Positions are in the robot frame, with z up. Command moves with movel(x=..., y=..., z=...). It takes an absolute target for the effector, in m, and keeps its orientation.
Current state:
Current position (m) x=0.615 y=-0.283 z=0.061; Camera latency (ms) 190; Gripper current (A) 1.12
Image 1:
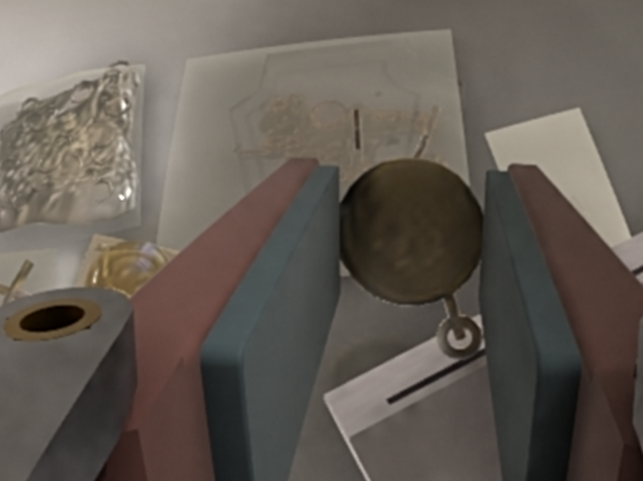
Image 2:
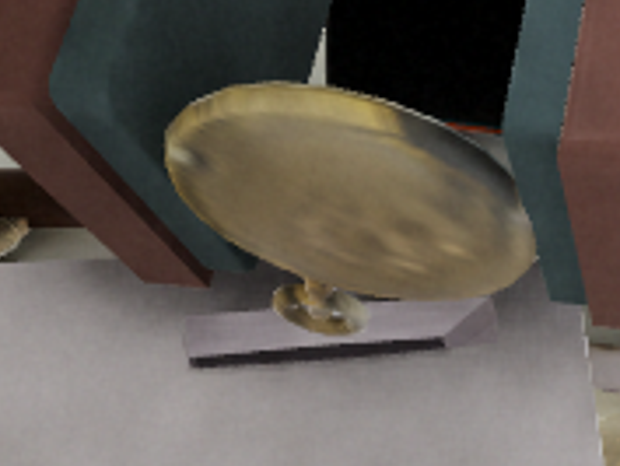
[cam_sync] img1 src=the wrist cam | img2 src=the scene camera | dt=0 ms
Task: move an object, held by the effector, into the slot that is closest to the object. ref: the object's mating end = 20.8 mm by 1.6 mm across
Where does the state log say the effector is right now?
x=0.615 y=-0.283 z=0.061
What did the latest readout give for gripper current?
1.12 A
